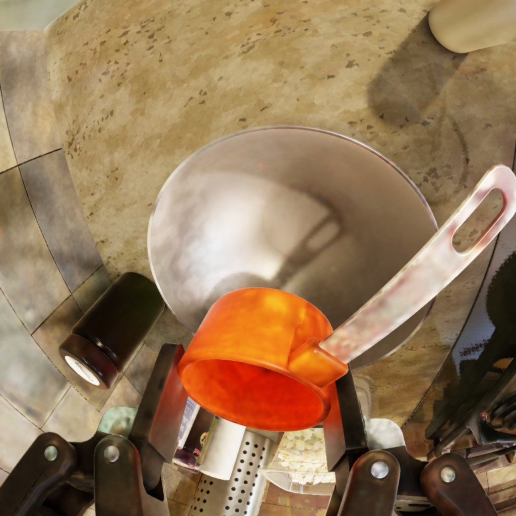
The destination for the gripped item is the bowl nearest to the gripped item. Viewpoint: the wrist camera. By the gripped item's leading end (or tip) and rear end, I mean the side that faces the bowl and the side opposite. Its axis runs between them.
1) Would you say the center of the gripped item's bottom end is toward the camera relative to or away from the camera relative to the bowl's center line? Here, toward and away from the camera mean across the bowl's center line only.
Away
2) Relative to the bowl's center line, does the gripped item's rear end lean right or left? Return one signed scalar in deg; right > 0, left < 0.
0
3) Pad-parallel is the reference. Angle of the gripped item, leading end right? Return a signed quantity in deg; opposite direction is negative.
11
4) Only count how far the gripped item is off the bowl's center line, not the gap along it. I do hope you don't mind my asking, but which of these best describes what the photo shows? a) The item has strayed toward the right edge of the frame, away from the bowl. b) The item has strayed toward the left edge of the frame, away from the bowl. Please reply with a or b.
b
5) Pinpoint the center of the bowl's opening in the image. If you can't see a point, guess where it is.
(285, 291)
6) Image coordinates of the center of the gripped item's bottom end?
(270, 333)
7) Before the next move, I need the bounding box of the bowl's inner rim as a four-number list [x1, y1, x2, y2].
[149, 129, 440, 376]
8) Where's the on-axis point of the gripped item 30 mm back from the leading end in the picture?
(251, 397)
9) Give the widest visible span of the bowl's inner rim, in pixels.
292 px
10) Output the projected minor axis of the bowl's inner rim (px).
244 px
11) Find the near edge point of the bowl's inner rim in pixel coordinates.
(322, 132)
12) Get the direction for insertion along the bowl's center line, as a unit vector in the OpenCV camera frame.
[0.23, -0.53, 0.81]
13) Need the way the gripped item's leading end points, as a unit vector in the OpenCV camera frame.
[0.24, -0.54, 0.80]
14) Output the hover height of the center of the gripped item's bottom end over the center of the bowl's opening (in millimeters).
8.6 mm
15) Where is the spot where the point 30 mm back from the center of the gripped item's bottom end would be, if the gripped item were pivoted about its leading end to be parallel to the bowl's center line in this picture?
(251, 397)
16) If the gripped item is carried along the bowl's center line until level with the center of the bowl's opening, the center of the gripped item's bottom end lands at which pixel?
(274, 318)
